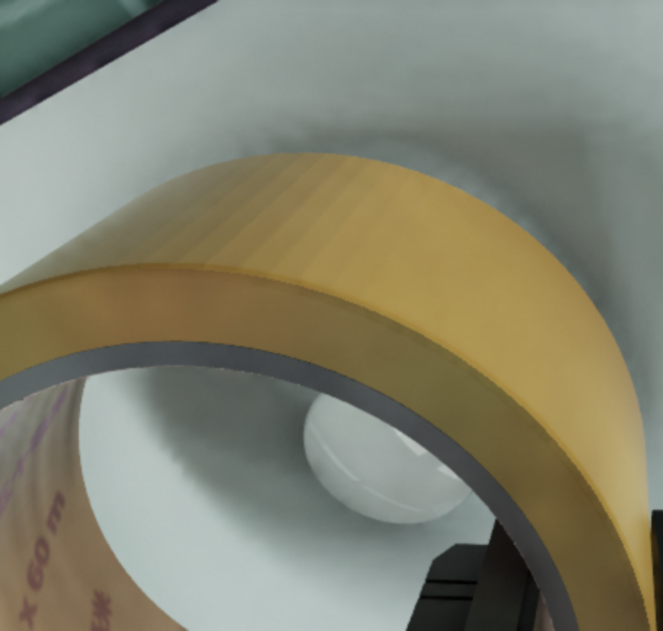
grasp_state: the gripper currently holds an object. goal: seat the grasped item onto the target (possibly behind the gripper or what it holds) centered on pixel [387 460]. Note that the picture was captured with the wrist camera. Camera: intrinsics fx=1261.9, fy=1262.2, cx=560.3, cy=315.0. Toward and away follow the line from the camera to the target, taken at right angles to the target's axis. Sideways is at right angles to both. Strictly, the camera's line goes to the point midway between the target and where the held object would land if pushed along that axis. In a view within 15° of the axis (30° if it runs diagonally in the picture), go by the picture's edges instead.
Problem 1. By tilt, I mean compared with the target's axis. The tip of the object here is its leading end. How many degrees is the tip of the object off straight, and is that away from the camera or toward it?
11°, away from the camera
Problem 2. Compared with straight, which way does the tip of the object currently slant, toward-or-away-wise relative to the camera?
Away from the camera
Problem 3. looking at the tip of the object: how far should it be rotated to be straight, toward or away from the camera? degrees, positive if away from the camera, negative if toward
-11°
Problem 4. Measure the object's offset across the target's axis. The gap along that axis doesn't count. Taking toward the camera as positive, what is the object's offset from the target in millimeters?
3 mm
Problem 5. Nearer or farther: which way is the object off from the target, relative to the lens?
Nearer
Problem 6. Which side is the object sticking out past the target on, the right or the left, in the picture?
left
